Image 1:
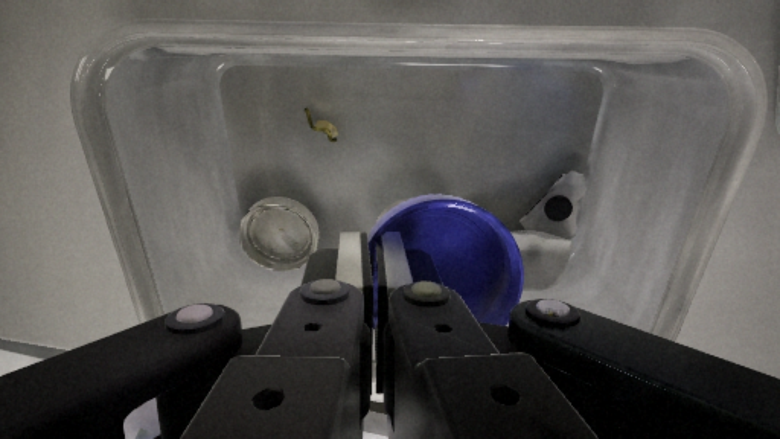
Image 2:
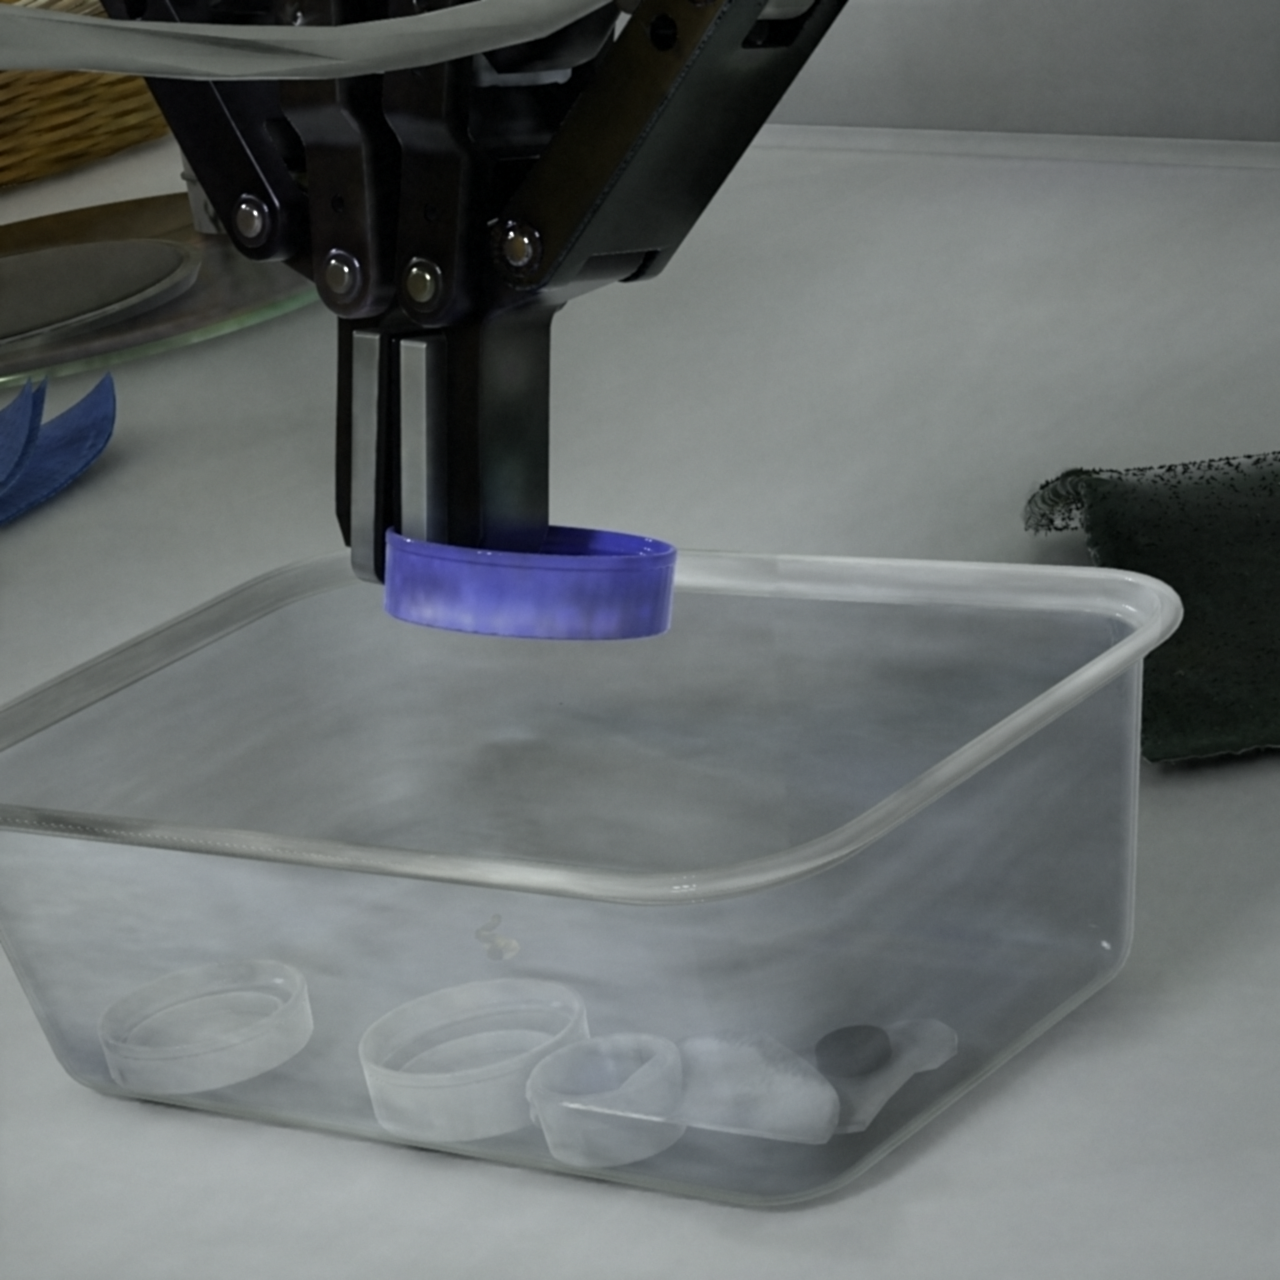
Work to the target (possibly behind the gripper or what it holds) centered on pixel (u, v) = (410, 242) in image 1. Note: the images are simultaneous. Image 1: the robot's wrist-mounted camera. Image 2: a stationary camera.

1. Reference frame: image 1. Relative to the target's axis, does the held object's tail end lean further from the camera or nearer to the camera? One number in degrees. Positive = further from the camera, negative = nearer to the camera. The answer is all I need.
-17

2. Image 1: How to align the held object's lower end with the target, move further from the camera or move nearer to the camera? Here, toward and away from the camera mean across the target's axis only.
nearer

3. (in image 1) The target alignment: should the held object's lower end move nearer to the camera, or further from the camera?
nearer

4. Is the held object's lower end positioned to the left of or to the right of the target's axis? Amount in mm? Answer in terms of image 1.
right, 6.0 mm

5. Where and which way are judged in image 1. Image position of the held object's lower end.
[434, 268]

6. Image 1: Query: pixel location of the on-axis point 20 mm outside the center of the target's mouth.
[411, 285]

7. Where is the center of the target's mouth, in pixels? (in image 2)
[514, 684]

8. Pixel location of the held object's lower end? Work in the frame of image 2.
[527, 620]

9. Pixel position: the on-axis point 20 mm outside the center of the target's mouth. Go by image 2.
[486, 550]

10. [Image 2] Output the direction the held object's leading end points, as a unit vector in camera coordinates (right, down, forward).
[-0.07, 0.99, 0.13]

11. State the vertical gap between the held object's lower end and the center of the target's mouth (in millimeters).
10.5 mm

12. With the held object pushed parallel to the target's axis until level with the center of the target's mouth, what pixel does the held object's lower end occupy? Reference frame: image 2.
[541, 690]

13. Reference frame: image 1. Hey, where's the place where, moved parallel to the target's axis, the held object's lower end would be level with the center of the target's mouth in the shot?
[431, 247]

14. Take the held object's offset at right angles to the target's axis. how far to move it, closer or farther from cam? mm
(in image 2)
farther, 5.2 mm

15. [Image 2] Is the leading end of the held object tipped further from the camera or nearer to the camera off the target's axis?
nearer

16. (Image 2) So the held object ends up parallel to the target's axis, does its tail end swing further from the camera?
no
